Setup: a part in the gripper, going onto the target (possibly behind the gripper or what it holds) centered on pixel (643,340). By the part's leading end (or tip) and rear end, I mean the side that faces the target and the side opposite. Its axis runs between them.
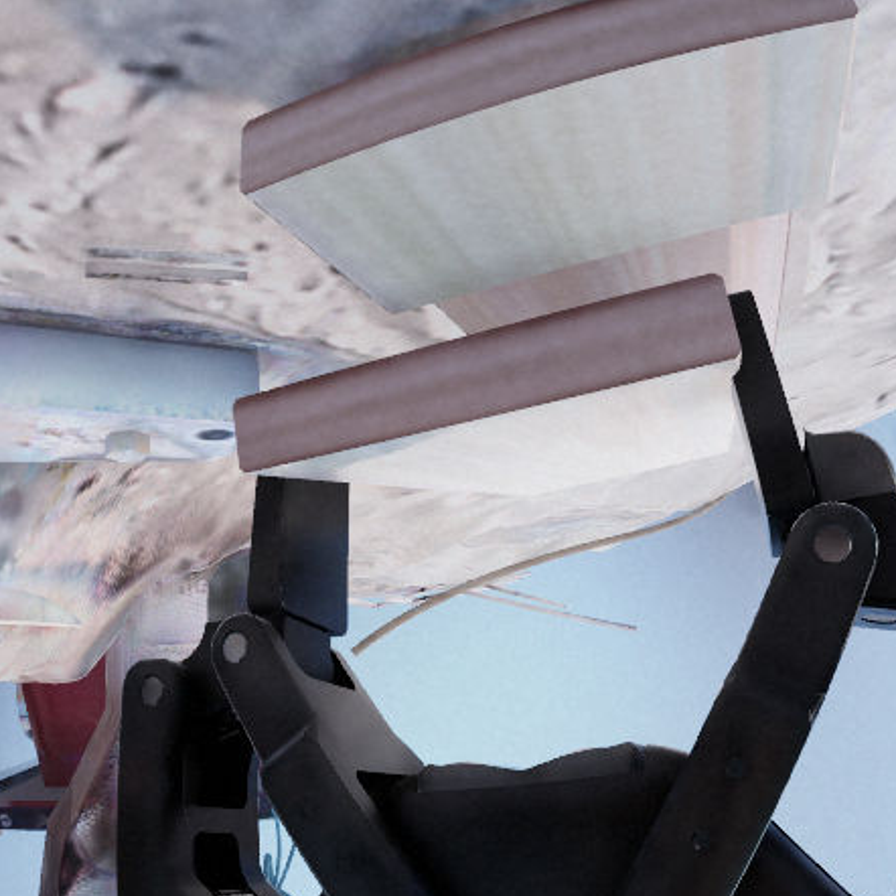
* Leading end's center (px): (574, 414)
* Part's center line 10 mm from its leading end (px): (582, 453)
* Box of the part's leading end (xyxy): [231, 270, 723, 464]
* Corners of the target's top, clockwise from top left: (362, 242), (804, 122), (770, 389), (572, 435)
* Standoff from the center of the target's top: 17.2 mm
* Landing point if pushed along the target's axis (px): (562, 350)

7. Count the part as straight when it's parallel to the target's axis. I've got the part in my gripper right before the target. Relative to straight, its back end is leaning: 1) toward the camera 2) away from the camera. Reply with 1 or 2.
2

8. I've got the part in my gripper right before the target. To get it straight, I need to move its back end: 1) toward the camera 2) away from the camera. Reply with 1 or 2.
1

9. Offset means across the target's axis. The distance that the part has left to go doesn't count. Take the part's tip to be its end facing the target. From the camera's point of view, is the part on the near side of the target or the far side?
The near side.

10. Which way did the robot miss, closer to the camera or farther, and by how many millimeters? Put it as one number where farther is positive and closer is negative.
-5.3 mm

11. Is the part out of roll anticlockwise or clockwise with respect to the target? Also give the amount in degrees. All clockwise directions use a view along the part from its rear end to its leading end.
0 deg

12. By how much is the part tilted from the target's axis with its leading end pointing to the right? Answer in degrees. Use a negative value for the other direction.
-1

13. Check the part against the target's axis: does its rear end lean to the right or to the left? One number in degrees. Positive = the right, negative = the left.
1

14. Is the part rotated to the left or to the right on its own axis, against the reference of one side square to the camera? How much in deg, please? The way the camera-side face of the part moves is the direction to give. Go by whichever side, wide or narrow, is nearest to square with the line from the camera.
Left, 10 deg
